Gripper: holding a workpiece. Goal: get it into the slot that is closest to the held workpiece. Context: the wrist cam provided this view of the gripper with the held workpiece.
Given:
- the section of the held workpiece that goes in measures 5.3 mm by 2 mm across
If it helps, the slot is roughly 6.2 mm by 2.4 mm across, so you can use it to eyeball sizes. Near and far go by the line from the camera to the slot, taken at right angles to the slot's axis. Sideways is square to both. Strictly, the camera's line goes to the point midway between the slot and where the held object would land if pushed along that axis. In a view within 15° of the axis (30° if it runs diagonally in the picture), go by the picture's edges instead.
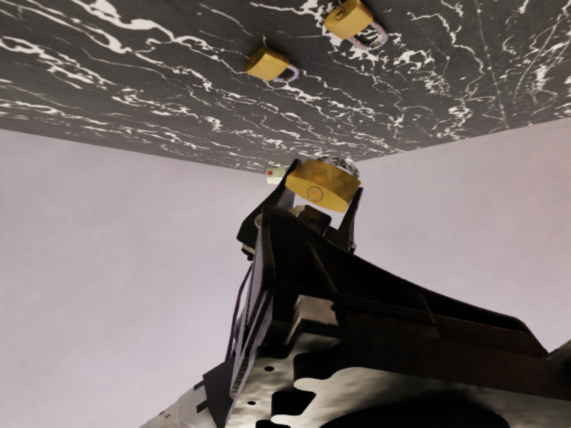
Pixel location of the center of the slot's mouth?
[314, 194]
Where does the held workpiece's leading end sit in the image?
[303, 206]
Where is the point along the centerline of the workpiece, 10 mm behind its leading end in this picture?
[295, 211]
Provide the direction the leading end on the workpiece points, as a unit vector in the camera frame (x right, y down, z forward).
[0.56, -0.31, 0.77]
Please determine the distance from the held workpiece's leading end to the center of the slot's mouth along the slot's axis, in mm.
22.2
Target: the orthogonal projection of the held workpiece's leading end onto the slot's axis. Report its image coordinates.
[302, 208]
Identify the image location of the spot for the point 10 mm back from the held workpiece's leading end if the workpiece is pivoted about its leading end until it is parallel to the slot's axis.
[297, 213]
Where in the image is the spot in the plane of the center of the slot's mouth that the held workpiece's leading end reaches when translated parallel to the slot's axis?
[316, 192]
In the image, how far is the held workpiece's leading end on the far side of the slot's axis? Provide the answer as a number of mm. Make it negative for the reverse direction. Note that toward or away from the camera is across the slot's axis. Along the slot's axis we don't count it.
-1.6
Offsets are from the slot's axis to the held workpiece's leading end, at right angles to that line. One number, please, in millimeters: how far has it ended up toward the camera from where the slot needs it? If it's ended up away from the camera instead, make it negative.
+1.6 mm
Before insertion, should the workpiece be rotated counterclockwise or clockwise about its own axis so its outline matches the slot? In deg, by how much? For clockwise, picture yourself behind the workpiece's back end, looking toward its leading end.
Hard to tell from this view: probably between 25 degrees clockwise and 12 degrees counterclockwise. A closer look or another angle would help.
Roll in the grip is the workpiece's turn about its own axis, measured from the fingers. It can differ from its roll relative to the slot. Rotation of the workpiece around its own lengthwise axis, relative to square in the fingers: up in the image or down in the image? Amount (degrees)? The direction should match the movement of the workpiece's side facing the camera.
Hard to tell from this view: somewhere between 34 degrees up and 3 degrees down. I'd look again from closer, or from another side.
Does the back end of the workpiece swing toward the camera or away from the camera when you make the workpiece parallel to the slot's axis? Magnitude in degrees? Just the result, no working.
2 degrees away
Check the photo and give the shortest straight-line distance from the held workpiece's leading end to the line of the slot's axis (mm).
1.6
